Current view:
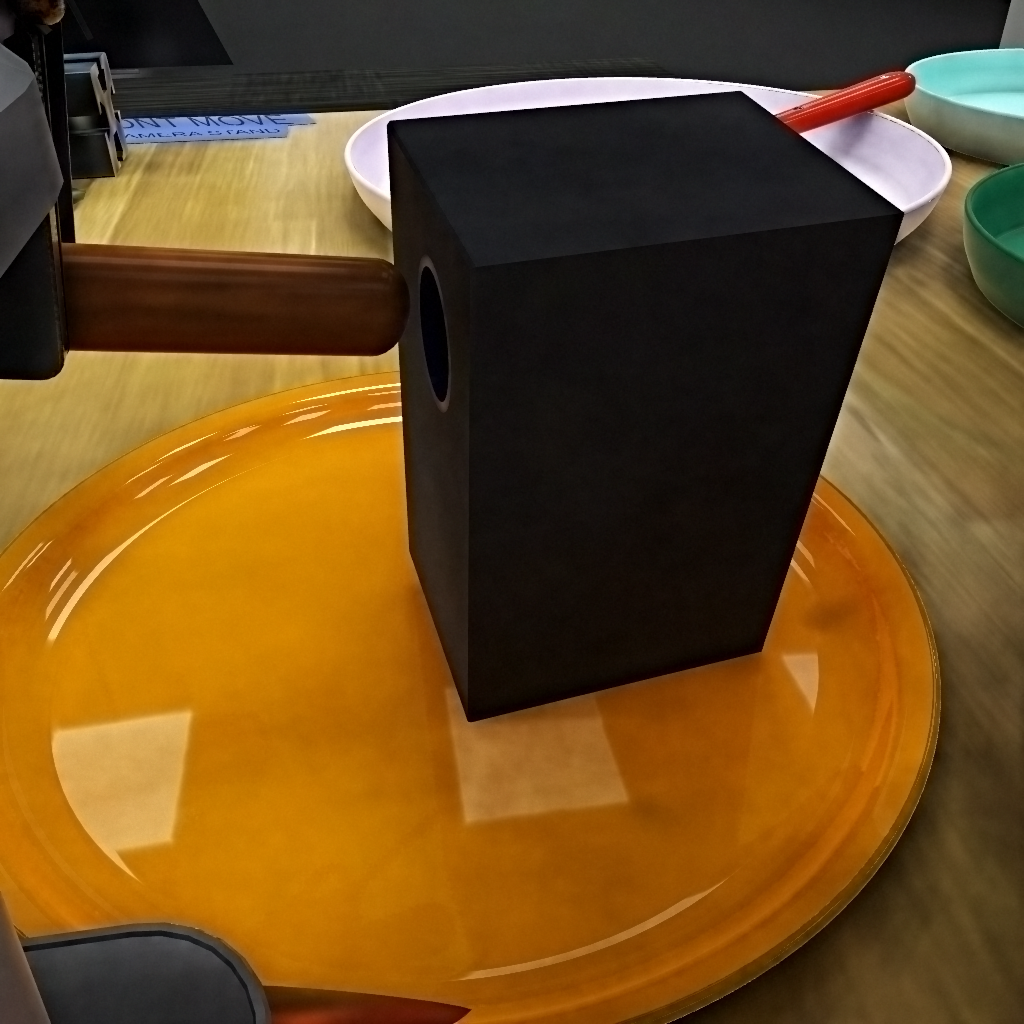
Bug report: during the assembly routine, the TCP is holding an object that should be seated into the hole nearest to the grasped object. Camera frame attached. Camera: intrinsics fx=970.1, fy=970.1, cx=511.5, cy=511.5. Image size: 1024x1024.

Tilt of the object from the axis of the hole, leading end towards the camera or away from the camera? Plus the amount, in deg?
2° away
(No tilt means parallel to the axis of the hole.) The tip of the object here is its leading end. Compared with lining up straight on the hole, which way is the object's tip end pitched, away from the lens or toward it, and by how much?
Away from the lens, 2°
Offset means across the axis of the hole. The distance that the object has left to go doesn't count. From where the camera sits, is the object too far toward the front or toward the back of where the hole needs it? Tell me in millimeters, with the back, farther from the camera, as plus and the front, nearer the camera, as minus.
-3 mm
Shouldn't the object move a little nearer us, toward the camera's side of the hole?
No
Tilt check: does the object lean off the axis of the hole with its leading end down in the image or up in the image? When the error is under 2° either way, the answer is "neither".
Down
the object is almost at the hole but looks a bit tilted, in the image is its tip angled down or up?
its tip is angled down.
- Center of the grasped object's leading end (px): (409, 309)
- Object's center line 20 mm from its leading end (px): (256, 302)
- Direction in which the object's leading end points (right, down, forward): [0.95, -0.02, 0.32]
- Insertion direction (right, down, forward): [0.95, -0.18, 0.25]
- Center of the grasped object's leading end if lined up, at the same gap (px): (409, 339)
